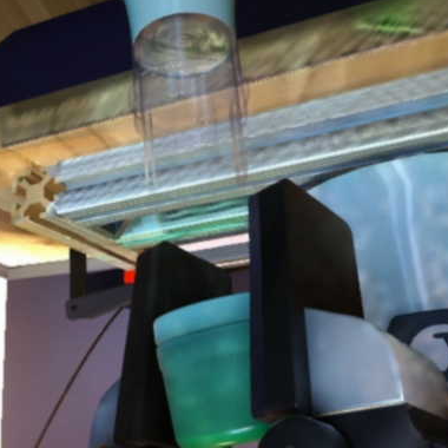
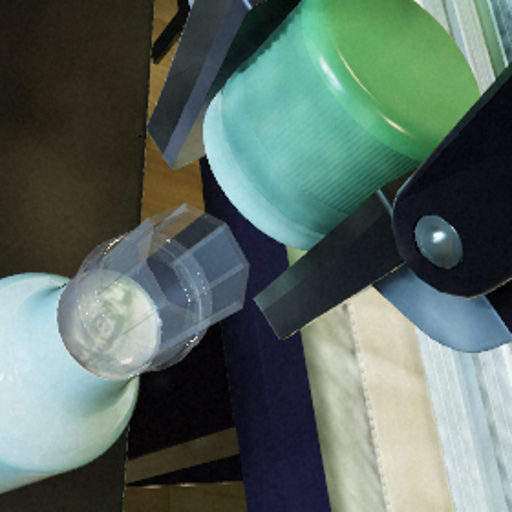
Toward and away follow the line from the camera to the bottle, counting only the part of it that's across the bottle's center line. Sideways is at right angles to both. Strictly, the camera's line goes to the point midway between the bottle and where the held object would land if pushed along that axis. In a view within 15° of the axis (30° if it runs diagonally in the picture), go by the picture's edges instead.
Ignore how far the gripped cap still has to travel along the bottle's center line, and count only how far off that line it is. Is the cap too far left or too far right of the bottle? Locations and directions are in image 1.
right
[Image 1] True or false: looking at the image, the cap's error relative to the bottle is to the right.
True
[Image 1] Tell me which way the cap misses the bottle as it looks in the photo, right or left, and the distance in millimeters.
Right, 3.0 millimeters
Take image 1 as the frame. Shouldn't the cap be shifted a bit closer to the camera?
No
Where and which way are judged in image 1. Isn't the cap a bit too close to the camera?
Yes
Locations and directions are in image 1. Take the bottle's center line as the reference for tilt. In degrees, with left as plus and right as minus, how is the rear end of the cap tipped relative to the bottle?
-6°
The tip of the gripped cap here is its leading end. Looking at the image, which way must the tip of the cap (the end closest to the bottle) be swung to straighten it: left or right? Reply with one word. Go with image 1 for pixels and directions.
right
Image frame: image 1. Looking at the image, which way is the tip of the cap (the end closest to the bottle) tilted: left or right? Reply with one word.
left
